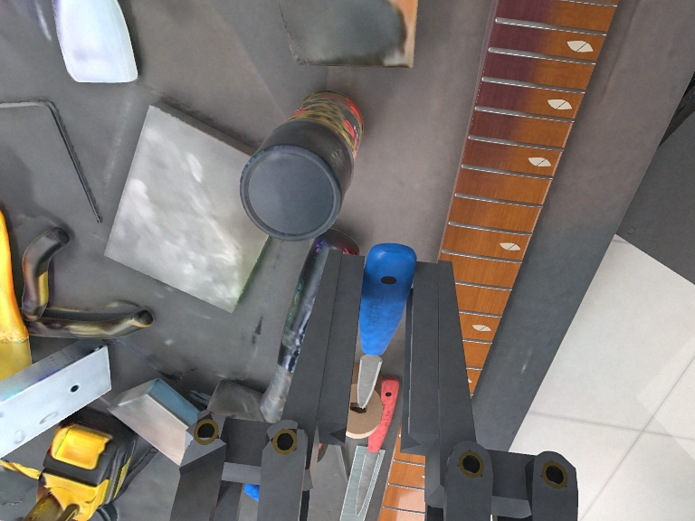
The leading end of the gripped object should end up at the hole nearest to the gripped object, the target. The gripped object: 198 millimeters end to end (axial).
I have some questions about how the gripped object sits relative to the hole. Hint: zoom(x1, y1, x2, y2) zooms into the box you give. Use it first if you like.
zoom(320, 340, 420, 440)
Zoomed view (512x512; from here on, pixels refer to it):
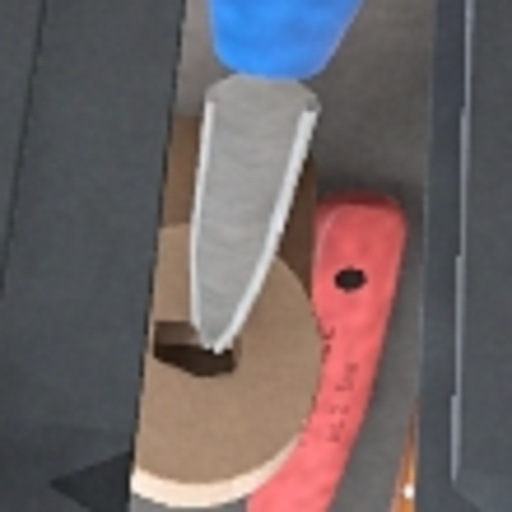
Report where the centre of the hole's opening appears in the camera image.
(196, 350)
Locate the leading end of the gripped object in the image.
(213, 346)
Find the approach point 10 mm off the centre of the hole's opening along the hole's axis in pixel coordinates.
(198, 335)
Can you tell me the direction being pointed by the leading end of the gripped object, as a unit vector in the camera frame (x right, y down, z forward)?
[-0.02, 0.52, 0.85]
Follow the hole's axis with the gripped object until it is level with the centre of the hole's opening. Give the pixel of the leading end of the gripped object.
(211, 352)
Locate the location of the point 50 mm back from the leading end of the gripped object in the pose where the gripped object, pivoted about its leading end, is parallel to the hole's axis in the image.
(230, 263)
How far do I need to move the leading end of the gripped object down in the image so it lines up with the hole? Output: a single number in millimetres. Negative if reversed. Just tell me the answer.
-0.3
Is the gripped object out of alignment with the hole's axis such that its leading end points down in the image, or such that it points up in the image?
down
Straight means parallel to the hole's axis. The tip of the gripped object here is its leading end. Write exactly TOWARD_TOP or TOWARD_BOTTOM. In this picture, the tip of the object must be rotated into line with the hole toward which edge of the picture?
TOWARD_TOP
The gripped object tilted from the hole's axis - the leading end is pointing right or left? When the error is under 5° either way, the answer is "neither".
neither
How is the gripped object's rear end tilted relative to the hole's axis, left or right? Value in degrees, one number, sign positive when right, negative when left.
1
